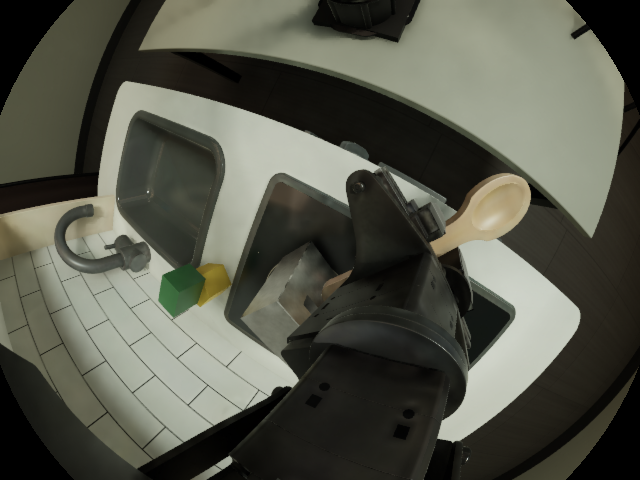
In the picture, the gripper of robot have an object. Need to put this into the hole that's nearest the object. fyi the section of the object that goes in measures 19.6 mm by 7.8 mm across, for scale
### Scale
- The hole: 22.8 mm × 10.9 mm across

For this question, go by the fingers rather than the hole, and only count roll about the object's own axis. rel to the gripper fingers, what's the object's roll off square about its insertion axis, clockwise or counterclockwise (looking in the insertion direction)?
counterclockwise
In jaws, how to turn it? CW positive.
+14°
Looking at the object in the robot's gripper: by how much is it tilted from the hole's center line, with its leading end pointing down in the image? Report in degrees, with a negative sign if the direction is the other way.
0
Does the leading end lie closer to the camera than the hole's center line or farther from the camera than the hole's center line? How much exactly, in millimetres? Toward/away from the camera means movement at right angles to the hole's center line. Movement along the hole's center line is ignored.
farther, 10.6 mm
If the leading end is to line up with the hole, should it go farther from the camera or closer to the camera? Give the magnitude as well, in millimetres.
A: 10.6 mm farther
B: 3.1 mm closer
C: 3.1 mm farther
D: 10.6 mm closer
D
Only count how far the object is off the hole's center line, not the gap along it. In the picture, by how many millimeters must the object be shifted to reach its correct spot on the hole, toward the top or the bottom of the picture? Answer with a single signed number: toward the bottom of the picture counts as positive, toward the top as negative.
+5.6 mm
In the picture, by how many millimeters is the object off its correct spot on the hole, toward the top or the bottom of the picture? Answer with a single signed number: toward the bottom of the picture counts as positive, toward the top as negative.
-5.6 mm
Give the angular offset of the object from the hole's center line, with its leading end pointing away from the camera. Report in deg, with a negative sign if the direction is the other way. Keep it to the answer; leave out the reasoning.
1
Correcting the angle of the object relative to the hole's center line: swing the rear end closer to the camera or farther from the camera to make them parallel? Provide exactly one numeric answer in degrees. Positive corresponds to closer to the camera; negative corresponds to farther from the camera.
-1
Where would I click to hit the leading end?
(324, 298)
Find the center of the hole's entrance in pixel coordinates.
(315, 311)
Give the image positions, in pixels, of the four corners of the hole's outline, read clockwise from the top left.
(307, 294), (326, 318), (324, 328), (303, 304)
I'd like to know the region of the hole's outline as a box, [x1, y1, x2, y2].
[303, 294, 326, 328]
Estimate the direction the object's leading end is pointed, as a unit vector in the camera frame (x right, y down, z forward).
[-0.80, 0.47, 0.37]
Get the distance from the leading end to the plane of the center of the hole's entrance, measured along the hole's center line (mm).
4.9 mm
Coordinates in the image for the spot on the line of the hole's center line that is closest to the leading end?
(321, 309)
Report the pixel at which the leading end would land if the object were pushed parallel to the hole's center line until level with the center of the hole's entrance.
(319, 301)
